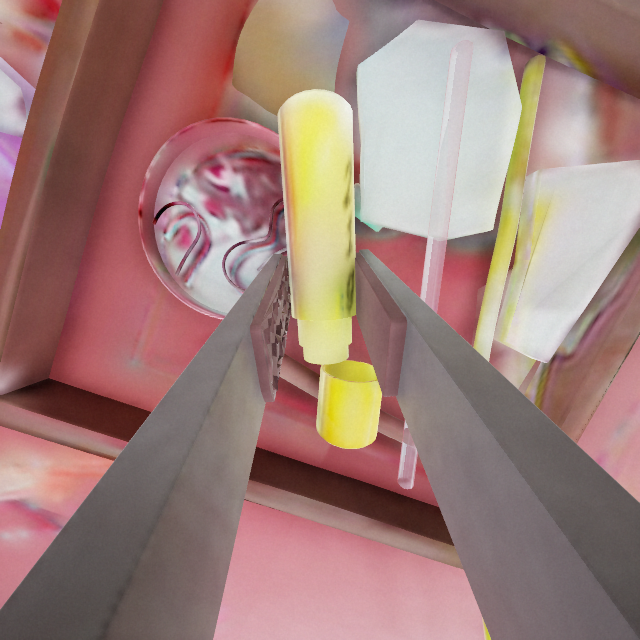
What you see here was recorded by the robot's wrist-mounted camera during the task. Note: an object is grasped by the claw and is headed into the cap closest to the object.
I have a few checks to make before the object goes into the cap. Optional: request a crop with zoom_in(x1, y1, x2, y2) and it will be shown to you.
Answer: zoom_in(190, 160, 500, 470)
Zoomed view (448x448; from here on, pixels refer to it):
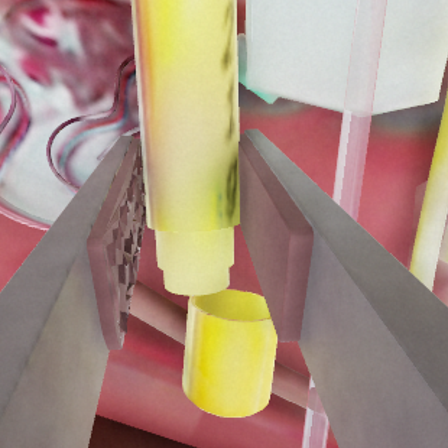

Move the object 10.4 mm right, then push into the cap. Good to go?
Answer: No. Swing the object's back end 7.0° right, pivoting on its leading end. Then make that move, and guide it straight in.

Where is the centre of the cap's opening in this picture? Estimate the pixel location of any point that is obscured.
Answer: [234, 304]

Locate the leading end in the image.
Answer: [196, 283]

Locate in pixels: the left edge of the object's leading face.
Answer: [165, 284]

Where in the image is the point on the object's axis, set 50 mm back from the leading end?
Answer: [187, 85]

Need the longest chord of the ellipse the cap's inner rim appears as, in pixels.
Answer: 80 px

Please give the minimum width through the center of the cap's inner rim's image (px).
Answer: 28 px

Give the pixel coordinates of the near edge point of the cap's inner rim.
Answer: [235, 320]

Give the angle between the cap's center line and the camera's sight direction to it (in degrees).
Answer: 69.4°

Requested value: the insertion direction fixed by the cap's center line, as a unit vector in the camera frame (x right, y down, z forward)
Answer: [-0.07, 0.98, 0.17]

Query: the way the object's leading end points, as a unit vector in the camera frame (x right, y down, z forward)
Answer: [0.05, 0.98, 0.19]

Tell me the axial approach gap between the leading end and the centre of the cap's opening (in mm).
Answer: 4.5 mm

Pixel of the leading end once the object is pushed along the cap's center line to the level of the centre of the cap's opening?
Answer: [195, 300]
